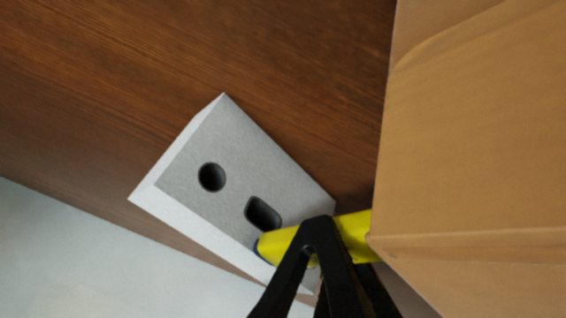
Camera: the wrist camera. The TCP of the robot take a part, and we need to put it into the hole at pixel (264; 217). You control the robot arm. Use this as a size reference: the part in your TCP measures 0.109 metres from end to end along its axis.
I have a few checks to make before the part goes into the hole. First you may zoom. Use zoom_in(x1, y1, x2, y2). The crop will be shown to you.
zoom_in(200, 128, 390, 318)
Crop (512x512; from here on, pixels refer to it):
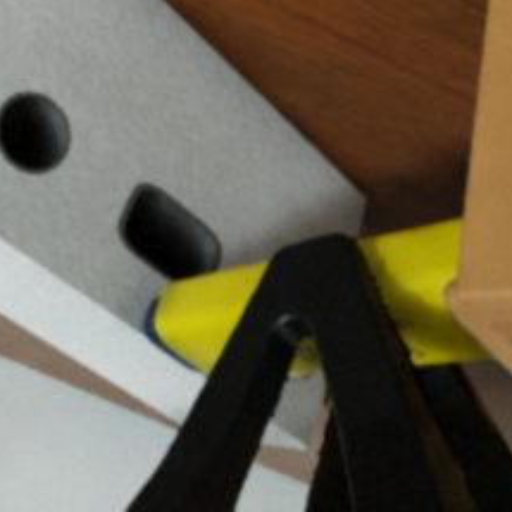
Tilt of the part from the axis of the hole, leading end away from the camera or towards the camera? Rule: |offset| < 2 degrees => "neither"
Towards
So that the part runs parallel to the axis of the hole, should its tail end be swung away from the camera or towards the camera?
Towards
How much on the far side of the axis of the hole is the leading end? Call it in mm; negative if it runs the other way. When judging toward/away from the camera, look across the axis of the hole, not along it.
-5.8
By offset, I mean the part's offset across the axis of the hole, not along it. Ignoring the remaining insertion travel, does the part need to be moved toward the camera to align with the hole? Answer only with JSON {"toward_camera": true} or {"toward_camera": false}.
{"toward_camera": false}
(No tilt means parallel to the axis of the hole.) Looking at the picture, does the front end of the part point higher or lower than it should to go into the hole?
lower
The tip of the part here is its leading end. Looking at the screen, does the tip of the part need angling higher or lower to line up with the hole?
Higher
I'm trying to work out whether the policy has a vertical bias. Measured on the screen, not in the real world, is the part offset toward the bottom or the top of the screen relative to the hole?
Bottom
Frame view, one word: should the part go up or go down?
up
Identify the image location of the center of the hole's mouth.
(172, 240)
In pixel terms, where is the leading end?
(173, 335)
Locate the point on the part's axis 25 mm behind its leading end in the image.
(268, 321)
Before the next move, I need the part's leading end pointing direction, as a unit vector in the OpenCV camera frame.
[-0.74, 0.32, 0.59]
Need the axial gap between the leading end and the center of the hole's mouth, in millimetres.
4.6
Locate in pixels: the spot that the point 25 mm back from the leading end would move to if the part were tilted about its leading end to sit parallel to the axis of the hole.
(261, 332)
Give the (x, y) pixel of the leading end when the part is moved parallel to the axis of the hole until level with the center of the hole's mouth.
(159, 336)
